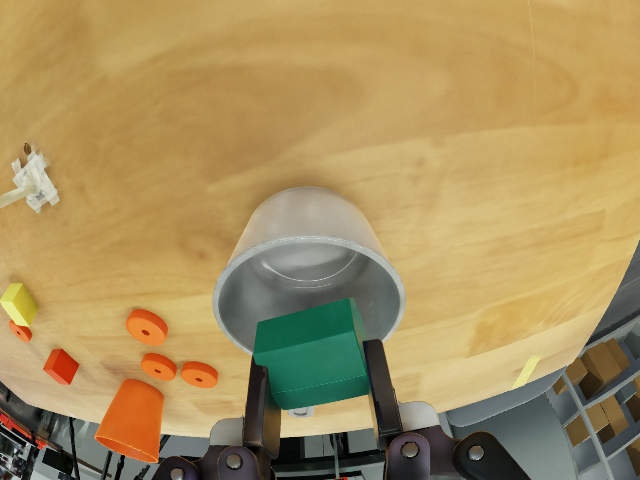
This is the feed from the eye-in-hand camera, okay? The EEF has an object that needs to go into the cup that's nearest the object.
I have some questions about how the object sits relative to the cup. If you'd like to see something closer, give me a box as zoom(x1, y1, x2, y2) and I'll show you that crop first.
zoom(130, 110, 500, 480)
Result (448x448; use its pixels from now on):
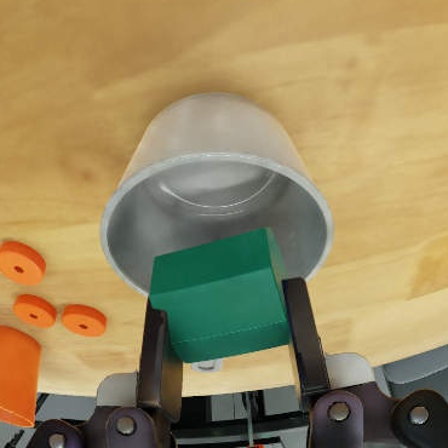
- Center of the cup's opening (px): (217, 252)
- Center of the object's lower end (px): (226, 254)
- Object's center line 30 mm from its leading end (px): (230, 325)
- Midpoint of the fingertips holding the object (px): (228, 300)
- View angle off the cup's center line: 49°
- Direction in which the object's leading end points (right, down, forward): [-0.05, -0.55, 0.83]
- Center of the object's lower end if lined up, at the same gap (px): (217, 254)
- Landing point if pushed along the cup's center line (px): (226, 251)

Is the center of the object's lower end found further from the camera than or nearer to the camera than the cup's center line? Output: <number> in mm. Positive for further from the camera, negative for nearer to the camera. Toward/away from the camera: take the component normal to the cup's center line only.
-0.1

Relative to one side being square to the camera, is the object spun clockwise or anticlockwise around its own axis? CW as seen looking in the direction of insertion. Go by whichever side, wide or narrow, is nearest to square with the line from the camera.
Anticlockwise

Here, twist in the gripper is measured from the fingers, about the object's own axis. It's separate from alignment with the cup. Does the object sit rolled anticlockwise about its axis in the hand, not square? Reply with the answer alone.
Yes

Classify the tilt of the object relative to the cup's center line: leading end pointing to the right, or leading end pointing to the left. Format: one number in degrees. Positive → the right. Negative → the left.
0
